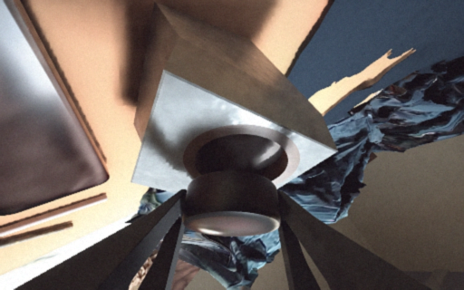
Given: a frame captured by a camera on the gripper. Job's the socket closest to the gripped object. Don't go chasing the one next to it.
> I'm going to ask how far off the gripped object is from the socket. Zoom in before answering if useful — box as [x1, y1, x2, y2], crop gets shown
[110, 120, 280, 290]
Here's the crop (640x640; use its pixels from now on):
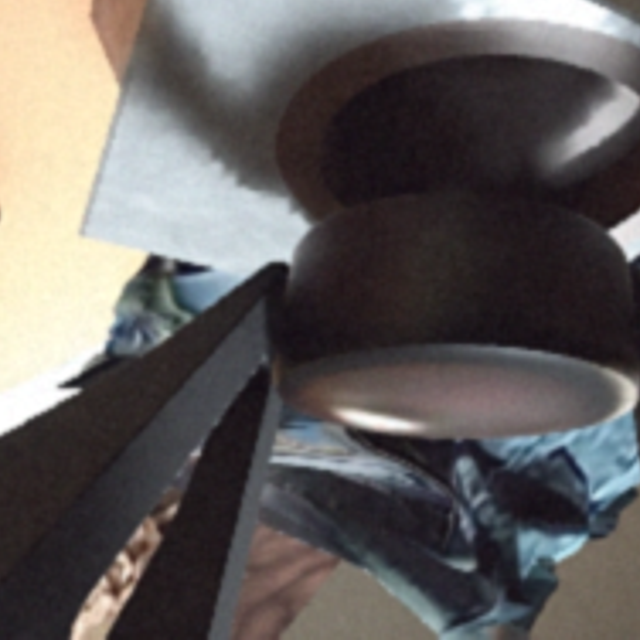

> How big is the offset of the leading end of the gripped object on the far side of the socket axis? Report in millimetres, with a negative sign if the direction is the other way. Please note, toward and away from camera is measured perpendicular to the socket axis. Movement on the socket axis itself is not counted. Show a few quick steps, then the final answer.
Leading end at (459,271), socket at (492,173)
Gap along the axis ≈ 10.2 mm
Pushed straight in, it lands at (460,216)
Its miss has a component of 42.9 px away from the camera
Scale that way ≈ 3.26 px/mm
Offset = 42.9 / 3.26 = 13.2 mm
Final answer: 13.2

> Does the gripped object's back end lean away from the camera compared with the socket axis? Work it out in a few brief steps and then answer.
If it were straight, the gripped object would be seen about 64° from end-on
It's seen about 67° from end-on
Its back end leans 67 - 64 = 3° away from the camera, so its leading end points towards the camera
Final answer: Yes

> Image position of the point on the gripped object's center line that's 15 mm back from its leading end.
(458,366)

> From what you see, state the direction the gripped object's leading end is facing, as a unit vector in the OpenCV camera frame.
[0.02, -0.80, 0.60]

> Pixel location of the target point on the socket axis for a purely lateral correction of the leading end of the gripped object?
(494,231)
